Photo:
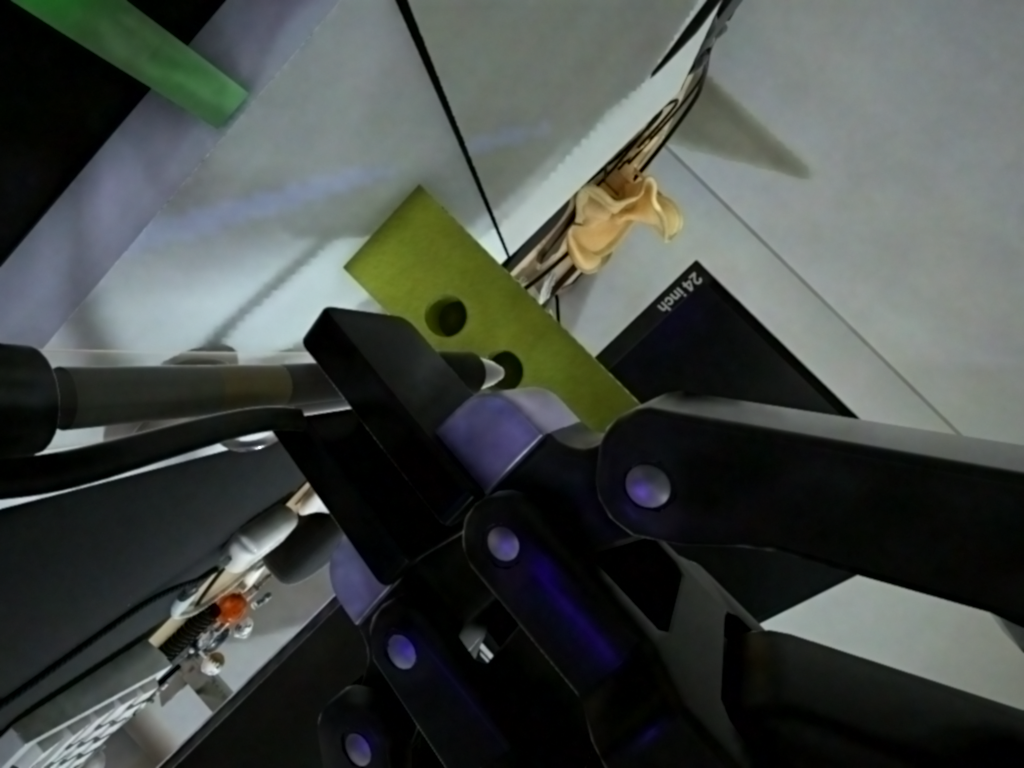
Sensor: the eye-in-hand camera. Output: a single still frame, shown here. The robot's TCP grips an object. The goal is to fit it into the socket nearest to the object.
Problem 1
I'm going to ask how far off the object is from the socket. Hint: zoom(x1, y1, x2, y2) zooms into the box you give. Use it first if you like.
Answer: zoom(450, 300, 560, 410)
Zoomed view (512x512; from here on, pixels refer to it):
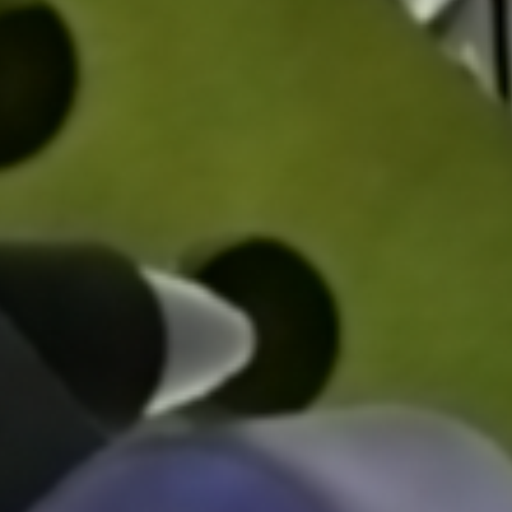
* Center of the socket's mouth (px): [239, 334]
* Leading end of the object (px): [226, 339]
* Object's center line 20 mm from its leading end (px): [55, 348]
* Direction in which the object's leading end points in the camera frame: [0.42, -0.04, 0.91]
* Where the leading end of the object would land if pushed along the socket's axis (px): [239, 336]
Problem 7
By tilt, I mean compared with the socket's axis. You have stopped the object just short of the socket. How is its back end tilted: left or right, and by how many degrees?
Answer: Left, 20°
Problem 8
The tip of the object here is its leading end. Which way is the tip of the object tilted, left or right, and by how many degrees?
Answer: Right, 20 degrees
